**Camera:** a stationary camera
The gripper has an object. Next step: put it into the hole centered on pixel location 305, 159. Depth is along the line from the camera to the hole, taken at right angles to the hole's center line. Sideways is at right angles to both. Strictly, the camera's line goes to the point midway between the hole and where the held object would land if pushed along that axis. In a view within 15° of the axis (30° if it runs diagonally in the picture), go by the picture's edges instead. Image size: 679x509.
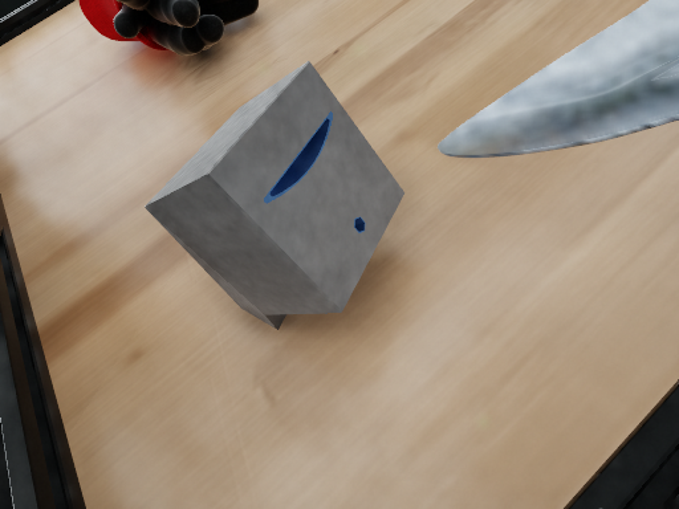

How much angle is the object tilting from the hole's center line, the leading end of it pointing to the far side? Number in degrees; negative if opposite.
2

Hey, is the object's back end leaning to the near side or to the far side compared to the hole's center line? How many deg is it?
near side, 2°

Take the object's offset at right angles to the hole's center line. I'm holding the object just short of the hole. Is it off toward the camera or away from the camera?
It's off away from the camera.

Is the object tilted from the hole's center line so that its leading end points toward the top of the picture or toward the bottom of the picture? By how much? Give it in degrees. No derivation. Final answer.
down, 1°
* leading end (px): x=438, y=146
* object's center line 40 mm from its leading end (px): x=618, y=81
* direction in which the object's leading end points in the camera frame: [-0.65, 0.12, 0.75]
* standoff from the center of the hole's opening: 29 mm
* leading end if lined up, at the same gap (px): x=387, y=124
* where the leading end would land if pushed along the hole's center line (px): x=357, y=174
